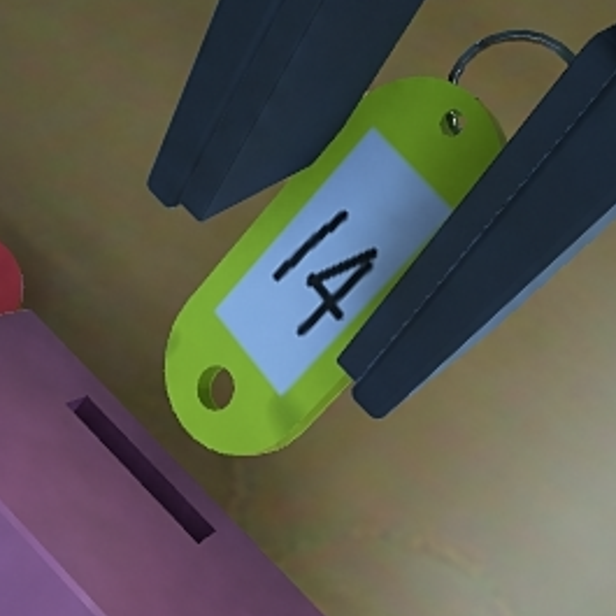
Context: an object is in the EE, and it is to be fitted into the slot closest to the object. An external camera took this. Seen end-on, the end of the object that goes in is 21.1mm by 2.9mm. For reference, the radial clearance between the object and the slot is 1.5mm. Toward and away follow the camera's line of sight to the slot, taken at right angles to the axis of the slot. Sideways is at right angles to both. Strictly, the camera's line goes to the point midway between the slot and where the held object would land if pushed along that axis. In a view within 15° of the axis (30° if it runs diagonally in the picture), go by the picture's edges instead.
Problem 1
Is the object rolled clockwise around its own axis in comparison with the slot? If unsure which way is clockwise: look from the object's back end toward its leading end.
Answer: Yes
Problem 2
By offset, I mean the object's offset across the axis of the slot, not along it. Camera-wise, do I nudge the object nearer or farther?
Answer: farther
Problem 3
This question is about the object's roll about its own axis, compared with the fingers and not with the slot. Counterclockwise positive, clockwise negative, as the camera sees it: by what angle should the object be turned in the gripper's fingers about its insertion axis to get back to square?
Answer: 15°
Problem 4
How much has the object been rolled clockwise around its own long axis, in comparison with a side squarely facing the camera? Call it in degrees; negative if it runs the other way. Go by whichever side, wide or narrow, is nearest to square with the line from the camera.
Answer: +27
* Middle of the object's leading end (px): (189, 425)
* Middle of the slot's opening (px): (140, 467)
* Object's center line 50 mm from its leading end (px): (484, 97)
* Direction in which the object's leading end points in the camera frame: [-0.60, 0.68, 0.41]
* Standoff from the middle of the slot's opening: 9.9 mm
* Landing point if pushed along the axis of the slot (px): (140, 480)
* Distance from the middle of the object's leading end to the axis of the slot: 2.9 mm
